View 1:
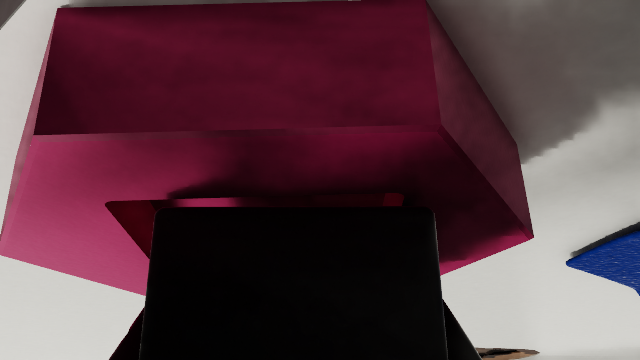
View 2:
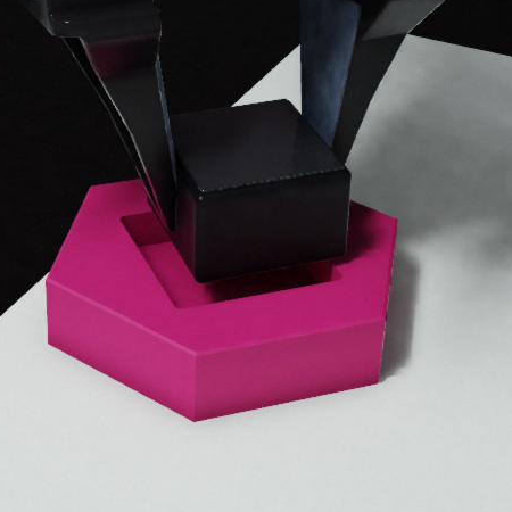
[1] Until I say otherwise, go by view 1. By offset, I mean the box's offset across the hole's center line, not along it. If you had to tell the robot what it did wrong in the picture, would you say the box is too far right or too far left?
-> I'd say it's too far right.
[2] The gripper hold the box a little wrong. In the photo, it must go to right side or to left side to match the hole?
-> Left side
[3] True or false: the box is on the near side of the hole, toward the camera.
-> True
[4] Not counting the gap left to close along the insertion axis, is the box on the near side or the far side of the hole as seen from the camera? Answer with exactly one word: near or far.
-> near
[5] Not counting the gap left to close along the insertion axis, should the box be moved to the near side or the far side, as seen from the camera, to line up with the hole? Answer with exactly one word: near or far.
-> far
